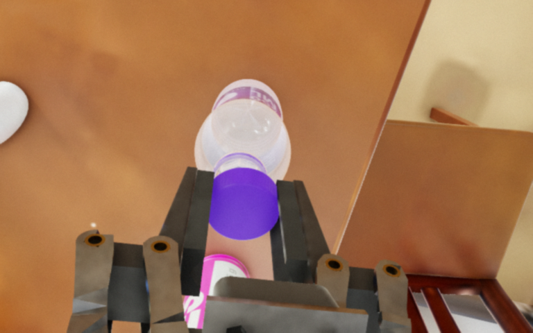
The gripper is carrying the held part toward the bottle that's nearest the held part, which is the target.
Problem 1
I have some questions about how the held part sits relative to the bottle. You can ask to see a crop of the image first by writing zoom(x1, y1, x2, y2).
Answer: zoom(160, 80, 320, 240)
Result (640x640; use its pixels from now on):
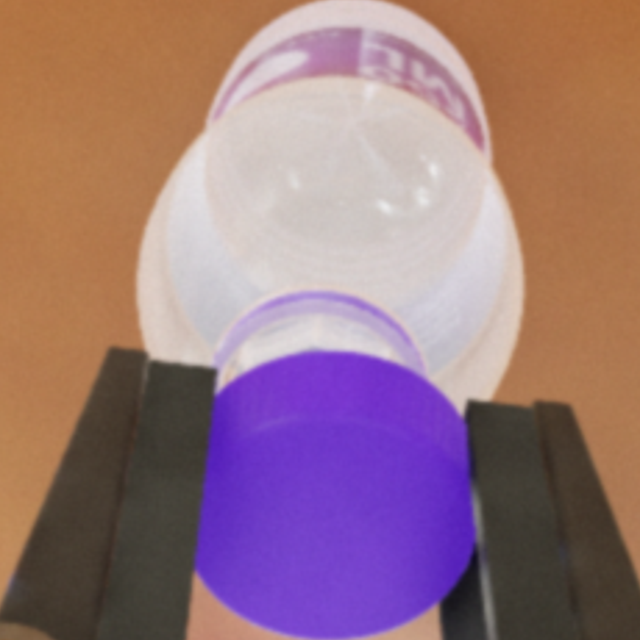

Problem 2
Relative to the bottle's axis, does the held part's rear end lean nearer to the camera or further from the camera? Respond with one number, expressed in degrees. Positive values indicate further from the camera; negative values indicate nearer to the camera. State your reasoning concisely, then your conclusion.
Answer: If it were straight, the held part would be seen about 22° from end-on
It's seen about 37° from end-on
Its rear end leans 37 - 22 = 15° further from the camera, so its leading end points nearer to the camera
So: 15

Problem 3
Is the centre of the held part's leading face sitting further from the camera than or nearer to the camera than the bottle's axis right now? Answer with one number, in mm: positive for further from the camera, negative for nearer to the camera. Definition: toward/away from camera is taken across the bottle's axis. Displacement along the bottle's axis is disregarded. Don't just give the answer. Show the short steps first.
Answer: Leading end at (331, 469), bottle at (313, 433)
Gap along the axis ≈ 33.6 mm
Pushed straight on, it lands at (339, 374)
Its miss has a component of 61.6 px nearer to the camera
Scale that way ≈ 7.15 px/mm
Offset = 61.6 / 7.15 = 8.6 mm
So: -8.6

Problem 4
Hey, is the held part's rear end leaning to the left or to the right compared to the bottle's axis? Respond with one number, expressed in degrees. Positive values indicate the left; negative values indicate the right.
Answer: -3
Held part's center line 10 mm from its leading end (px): (329, 525)
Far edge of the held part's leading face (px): (316, 580)
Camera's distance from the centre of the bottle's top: 23.6 cm
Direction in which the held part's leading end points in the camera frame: [-0.03, -0.54, 0.84]
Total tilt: 15°
